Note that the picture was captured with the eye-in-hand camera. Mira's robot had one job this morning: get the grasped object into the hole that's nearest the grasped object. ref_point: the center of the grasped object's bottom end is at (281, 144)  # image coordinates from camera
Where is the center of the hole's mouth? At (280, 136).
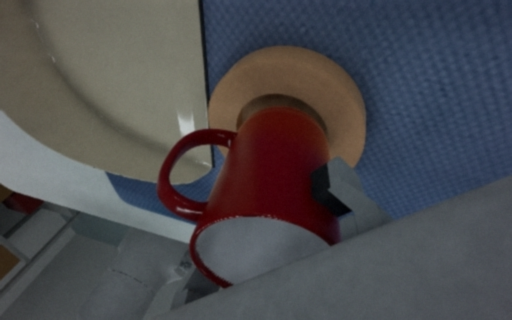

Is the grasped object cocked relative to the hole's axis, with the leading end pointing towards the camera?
No

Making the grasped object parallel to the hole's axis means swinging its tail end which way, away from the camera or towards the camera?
Away

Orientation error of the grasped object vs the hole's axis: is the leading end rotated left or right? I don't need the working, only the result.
Left
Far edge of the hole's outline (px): (268, 166)
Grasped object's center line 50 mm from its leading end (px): (274, 193)
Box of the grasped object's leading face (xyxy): [239, 105, 325, 176]
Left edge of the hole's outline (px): (237, 119)
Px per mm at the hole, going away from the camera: 1.1
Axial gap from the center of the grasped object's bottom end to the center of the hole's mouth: 8.6 mm
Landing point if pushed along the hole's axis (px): (284, 136)
